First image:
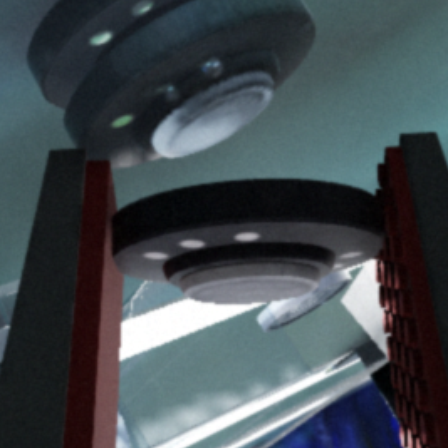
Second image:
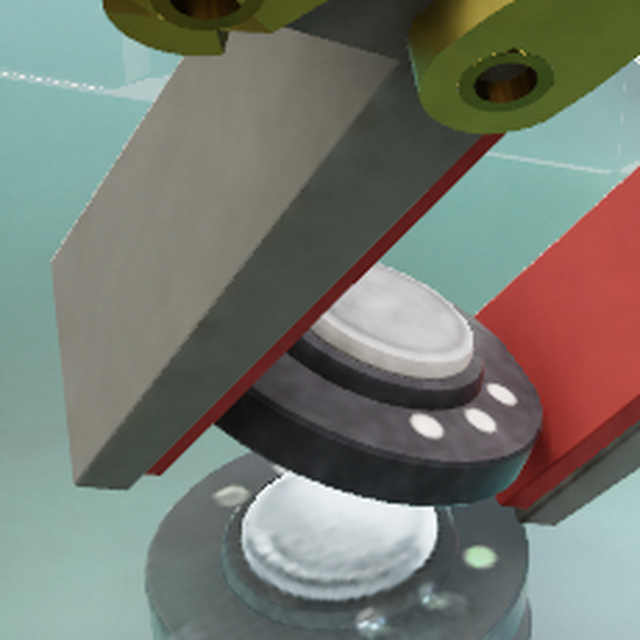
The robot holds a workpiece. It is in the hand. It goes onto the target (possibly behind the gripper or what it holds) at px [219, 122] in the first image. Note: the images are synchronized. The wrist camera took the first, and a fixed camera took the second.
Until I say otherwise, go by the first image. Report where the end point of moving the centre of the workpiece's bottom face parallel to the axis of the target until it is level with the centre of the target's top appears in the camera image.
(202, 142)
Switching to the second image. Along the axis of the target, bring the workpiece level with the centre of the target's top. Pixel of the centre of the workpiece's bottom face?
(350, 481)
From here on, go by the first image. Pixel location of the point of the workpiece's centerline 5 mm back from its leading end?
(248, 255)
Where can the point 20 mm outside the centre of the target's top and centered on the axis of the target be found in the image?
(296, 253)
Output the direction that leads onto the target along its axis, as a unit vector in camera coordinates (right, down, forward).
[-0.49, -0.79, 0.37]
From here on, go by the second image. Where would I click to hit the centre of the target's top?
(340, 517)
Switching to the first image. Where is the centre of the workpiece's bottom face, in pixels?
(246, 217)
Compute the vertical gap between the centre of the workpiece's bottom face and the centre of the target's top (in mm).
12
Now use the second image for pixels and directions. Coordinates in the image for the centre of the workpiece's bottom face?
(346, 389)
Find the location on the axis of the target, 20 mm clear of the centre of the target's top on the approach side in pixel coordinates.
(331, 357)
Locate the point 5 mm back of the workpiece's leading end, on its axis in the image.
(367, 346)
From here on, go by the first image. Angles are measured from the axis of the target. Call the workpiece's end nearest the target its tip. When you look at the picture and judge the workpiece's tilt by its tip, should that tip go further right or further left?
The tip should go further left.
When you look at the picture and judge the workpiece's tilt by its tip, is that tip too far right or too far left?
The tip is too far right.
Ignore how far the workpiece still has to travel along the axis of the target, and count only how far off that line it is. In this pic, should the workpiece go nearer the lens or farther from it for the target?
Nearer
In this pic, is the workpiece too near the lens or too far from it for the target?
Too far
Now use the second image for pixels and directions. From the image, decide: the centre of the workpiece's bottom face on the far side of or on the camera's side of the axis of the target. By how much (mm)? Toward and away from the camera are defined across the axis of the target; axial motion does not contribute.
5 mm to the far side
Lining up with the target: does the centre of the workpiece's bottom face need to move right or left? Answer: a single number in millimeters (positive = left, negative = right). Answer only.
1
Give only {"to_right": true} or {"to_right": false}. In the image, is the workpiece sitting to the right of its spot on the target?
{"to_right": true}
